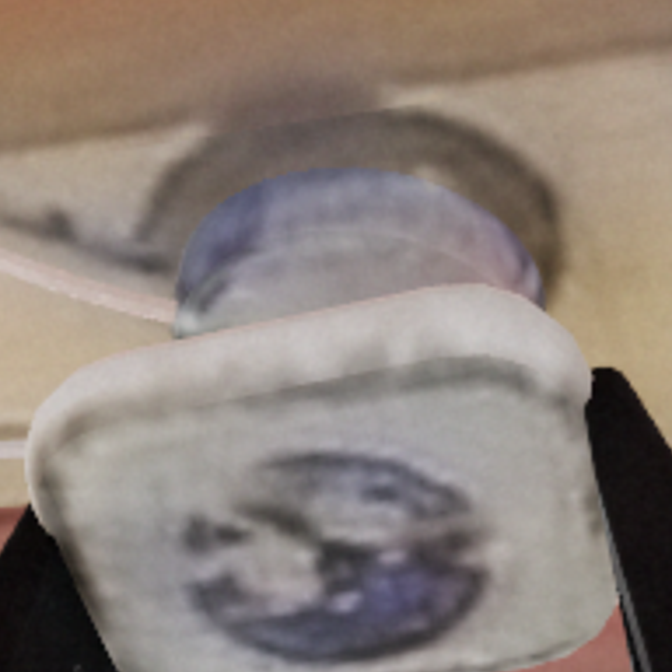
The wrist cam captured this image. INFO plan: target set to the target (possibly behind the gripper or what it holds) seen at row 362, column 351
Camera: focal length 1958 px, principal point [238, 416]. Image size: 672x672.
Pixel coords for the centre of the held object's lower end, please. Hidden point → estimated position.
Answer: [330, 468]

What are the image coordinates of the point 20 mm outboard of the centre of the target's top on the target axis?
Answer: [334, 539]

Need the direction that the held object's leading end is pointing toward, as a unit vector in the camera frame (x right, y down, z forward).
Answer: [0.02, -0.68, 0.74]

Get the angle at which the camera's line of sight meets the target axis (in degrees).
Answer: 51°

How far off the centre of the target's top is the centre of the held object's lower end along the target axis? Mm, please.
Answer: 18.9 mm

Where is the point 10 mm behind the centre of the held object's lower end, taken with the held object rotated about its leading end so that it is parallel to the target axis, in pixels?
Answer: [320, 567]

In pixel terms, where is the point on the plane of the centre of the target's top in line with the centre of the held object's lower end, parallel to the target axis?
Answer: [348, 299]

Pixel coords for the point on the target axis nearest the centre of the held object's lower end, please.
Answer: [335, 528]

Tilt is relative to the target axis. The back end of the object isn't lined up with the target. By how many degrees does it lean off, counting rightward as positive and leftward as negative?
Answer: +5°

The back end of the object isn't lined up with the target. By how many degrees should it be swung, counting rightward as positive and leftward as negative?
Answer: -5°

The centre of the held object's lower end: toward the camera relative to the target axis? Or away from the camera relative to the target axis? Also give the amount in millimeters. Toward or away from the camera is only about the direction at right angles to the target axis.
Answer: Toward, 9.0 mm

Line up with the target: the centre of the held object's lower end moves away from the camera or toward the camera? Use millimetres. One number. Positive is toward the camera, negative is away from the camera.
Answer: -9.0

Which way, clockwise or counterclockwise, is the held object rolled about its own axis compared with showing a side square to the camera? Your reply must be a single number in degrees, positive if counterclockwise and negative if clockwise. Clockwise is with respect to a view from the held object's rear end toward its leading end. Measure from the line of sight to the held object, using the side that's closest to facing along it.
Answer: 13

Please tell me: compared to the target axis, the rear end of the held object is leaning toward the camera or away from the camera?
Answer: Toward

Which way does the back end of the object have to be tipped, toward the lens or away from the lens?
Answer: Away from the lens

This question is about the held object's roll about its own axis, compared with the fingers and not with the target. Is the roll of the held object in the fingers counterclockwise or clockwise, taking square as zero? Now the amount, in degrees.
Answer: Counterclockwise, 2°
